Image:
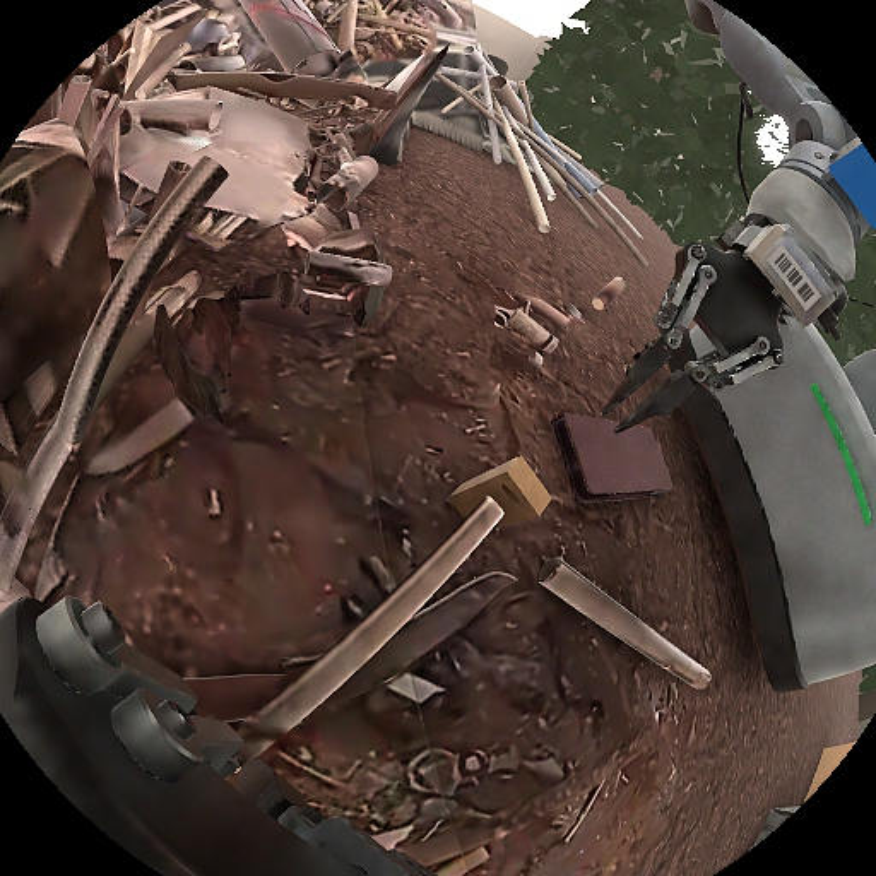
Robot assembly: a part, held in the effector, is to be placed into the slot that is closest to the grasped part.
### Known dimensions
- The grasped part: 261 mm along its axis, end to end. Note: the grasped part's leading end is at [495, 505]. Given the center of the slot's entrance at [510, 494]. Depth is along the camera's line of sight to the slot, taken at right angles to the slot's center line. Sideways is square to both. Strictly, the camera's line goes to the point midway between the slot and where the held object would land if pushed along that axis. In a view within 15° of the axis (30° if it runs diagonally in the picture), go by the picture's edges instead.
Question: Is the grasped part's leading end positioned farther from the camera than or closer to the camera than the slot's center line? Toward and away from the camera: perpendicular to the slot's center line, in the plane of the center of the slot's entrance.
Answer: farther
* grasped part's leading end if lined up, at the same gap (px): [501, 504]
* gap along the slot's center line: 9.9 mm

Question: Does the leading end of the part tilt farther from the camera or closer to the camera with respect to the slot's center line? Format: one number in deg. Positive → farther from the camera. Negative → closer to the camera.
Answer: 1
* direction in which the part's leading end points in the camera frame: [0.62, -0.47, 0.63]
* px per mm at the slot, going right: 1.8
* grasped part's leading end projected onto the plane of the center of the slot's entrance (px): [504, 494]

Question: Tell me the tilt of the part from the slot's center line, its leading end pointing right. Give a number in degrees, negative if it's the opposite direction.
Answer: 1
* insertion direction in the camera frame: [0.62, -0.48, 0.62]
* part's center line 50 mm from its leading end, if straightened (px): [437, 569]
